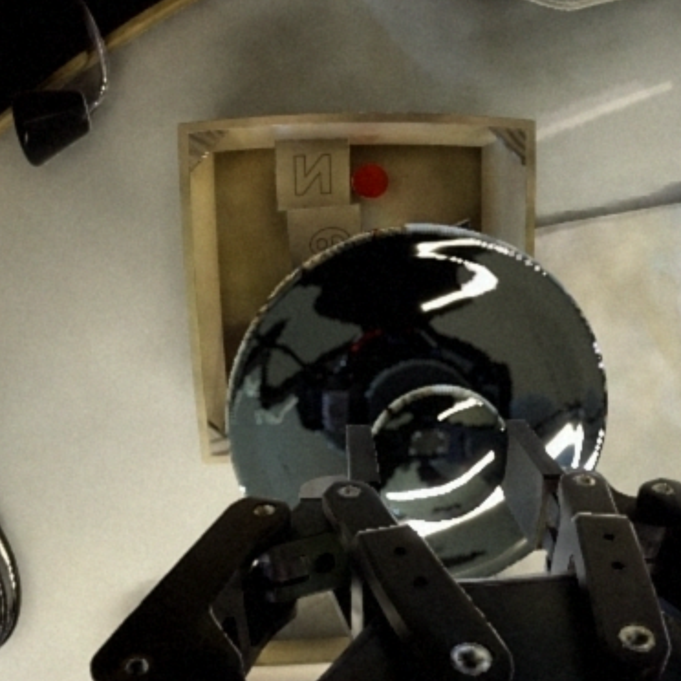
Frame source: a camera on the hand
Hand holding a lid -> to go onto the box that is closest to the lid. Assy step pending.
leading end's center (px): [419, 415]
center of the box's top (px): [365, 290]
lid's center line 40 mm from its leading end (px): [439, 459]

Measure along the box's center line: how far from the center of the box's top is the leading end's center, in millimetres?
Unclear from nearly end-on: roughly 9 to 32 mm. A side view would settle it.
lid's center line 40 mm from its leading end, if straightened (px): [445, 460]
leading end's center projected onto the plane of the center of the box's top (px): [406, 394]

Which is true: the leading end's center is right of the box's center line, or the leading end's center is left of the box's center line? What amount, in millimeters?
right, 16 mm

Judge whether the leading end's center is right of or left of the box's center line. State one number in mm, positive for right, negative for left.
16

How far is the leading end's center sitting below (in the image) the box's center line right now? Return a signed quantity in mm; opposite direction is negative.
40

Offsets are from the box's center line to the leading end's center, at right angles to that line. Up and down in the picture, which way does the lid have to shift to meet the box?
Up

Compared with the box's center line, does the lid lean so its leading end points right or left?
right
